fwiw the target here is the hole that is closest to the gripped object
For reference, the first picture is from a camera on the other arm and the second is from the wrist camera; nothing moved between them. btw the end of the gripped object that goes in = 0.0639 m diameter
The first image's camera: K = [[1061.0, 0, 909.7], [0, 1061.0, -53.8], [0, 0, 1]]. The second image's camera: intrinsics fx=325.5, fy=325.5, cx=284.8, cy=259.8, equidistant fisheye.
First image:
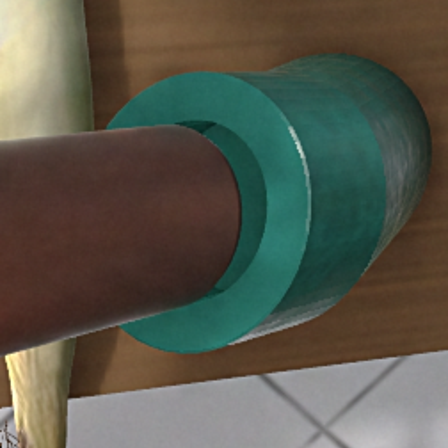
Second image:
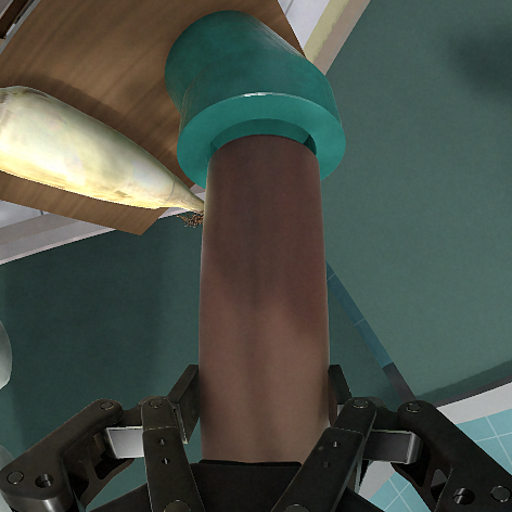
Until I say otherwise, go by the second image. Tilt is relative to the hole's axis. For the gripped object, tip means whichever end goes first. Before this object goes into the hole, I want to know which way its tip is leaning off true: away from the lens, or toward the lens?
Toward the lens
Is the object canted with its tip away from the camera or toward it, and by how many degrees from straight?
Tip toward the camera, 5°
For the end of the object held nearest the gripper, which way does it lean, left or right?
left
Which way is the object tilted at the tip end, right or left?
Right
